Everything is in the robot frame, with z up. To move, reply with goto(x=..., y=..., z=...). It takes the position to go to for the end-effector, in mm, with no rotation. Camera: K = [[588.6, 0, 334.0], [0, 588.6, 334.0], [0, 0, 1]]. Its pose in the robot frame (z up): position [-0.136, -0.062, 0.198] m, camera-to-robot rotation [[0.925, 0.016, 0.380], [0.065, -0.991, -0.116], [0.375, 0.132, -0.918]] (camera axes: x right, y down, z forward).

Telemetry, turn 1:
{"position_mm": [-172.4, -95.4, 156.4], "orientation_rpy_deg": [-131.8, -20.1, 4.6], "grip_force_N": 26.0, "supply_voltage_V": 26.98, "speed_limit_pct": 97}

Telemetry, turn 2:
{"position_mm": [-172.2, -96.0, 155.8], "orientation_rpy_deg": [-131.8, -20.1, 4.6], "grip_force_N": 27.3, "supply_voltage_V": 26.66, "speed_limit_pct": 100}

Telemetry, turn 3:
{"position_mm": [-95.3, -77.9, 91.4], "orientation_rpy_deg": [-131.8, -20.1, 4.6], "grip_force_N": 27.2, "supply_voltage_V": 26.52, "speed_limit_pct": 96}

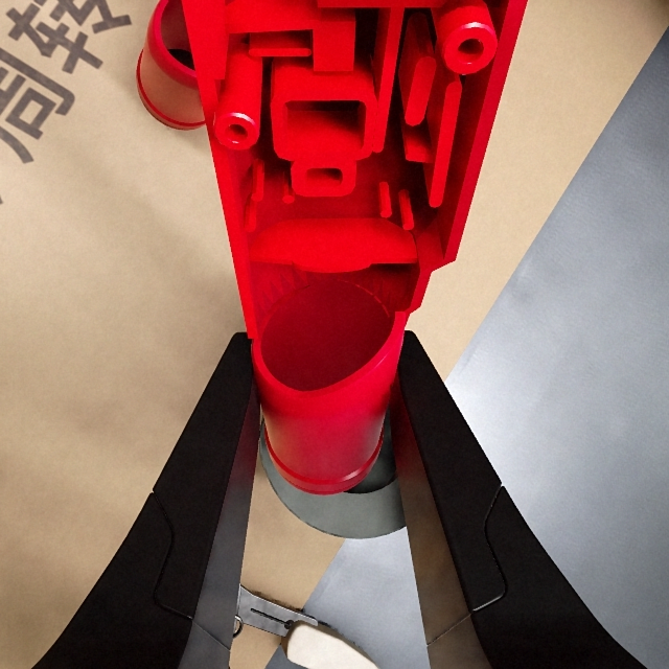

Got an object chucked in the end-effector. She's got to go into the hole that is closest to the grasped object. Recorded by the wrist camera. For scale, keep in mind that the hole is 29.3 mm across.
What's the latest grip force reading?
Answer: 27.2 N

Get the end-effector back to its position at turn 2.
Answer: goto(x=-172.2, y=-96.0, z=155.8)

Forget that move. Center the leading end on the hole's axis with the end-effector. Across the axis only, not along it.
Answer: goto(x=-86.9, y=-74.5, z=93.3)

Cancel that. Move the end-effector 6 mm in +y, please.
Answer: goto(x=-95.3, y=-71.9, z=91.4)
